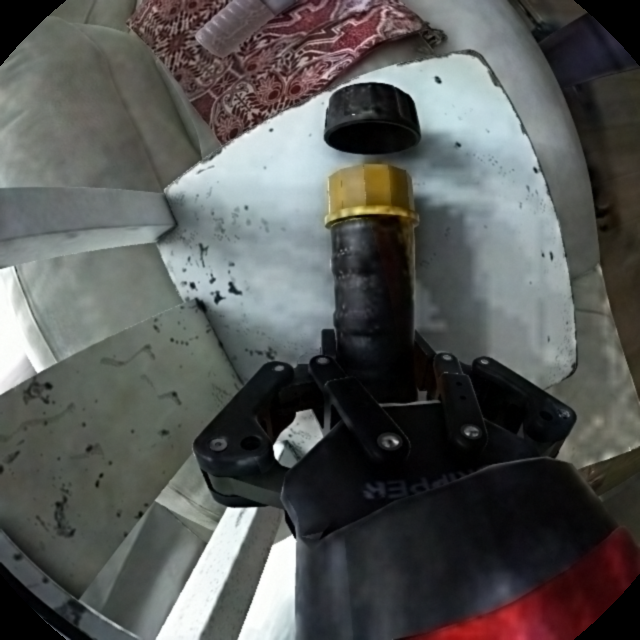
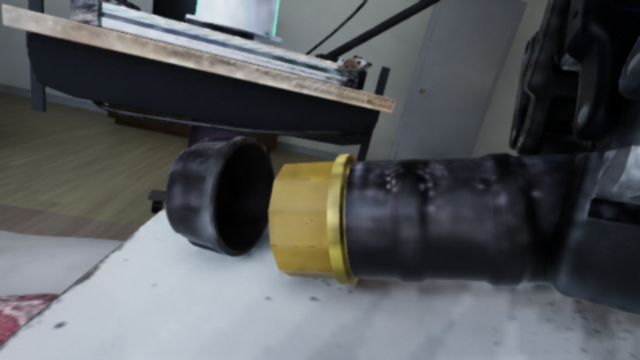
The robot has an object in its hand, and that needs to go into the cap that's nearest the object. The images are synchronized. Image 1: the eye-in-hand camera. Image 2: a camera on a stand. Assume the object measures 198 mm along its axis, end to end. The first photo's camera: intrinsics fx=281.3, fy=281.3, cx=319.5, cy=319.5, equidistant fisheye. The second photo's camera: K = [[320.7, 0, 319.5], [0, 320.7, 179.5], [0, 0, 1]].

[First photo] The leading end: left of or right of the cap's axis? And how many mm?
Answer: Left, 2.6 mm

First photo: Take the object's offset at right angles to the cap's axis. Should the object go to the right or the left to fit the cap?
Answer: It should go to the right.

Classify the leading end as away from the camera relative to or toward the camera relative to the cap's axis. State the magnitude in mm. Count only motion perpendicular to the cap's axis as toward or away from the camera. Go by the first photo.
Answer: Away, 5.9 mm

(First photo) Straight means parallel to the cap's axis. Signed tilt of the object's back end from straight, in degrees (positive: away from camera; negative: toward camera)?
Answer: -7°

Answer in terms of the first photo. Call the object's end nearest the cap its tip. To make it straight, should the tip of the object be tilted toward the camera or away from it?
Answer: The tip should be tilted 7° toward the camera.

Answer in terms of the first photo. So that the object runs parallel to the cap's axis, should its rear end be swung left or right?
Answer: Left

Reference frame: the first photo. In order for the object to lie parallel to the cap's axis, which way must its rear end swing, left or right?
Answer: Left
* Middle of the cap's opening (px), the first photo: (372,140)
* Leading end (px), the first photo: (369,180)
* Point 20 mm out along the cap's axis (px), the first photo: (374,174)
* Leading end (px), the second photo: (292,218)
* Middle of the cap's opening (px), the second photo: (248,196)
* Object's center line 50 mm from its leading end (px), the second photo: (419,218)
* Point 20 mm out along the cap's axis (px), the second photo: (290,202)
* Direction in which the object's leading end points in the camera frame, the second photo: [-0.96, 0.03, 0.29]
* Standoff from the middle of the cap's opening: 22.1 mm
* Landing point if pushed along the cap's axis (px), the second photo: (246,211)
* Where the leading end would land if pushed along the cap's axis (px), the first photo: (367,144)
